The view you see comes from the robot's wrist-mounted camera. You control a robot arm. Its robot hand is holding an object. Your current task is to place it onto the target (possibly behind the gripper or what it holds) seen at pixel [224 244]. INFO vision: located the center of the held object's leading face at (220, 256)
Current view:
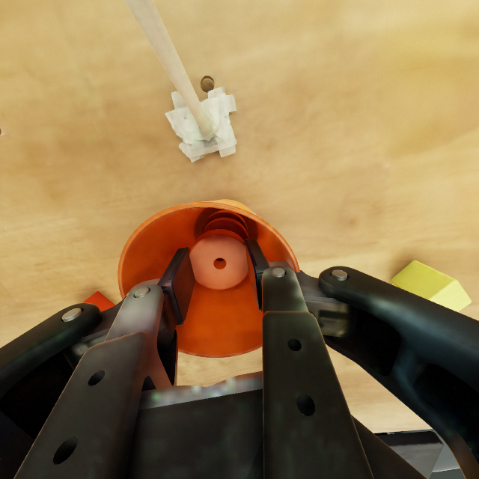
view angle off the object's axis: 26.8 degrees
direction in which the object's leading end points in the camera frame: [-0.09, -0.36, 0.93]
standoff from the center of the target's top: 20 mm
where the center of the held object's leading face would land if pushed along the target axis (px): (223, 244)
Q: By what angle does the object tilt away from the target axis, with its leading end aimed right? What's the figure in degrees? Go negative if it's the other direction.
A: -5.7
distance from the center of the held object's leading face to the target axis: 1 mm
